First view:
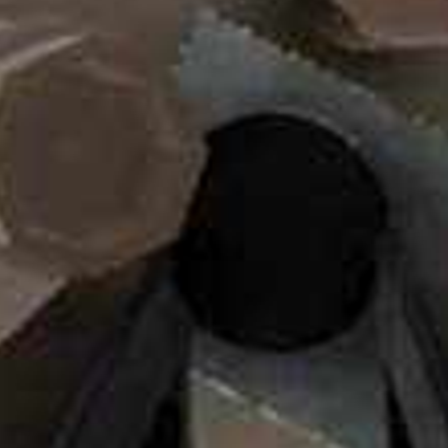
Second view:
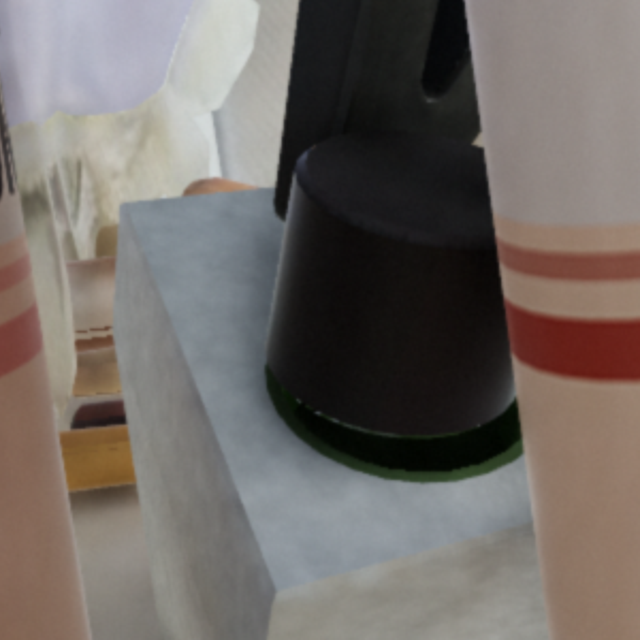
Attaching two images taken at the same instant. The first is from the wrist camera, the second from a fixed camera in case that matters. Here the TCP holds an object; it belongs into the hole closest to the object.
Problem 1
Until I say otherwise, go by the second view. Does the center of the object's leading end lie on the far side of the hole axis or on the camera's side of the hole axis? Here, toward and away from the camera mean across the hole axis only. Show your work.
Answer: Leading end at (392, 366), hole at (411, 375)
Gap along the axis ≈ 1.8 mm
Pushed straight in, it lands at (389, 385)
Its miss has a component of 13.3 px towards the camera
Scale that way ≈ 8.47 px/mm
Offset = 13.3 / 8.47 = 1.6 mm
Final answer: Camera's side

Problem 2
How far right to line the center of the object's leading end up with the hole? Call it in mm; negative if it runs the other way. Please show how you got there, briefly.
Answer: Leading end at (392, 366), hole at (411, 375)
Gap along the axis ≈ 1.8 mm
Pushed straight in, it lands at (389, 385)
Its miss has a component of 20.3 px left
Scale that way ≈ 12.72 px/mm
Offset = 20.3 / 12.72 = 1.6 mm
Final answer: 1.6

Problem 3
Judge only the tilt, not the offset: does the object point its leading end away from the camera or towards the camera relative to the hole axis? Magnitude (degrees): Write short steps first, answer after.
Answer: If it were straight, the object would be seen about 51° from end-on
It's seen about 59° from end-on
Its tail end leans 59 - 51 = 8° away from the camera, so its leading end points towards the camera
Final answer: Towards, 8 degrees

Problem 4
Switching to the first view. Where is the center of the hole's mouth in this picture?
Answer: (274, 235)

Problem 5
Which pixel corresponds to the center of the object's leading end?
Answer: (277, 211)

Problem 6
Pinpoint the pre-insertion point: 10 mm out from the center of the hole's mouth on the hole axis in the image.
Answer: (263, 232)

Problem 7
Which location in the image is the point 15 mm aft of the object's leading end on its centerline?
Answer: (272, 227)

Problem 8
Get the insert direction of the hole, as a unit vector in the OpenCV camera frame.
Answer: [0.03, 0.12, 0.99]

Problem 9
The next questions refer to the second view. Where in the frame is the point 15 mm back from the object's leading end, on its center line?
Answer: (427, 190)

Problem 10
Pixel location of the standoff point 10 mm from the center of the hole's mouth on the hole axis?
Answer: (431, 272)

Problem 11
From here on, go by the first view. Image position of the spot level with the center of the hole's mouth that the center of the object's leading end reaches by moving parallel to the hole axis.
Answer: (279, 212)

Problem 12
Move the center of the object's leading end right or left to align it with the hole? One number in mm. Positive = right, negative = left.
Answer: -0.5

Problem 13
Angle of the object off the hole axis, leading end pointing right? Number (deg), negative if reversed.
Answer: -4
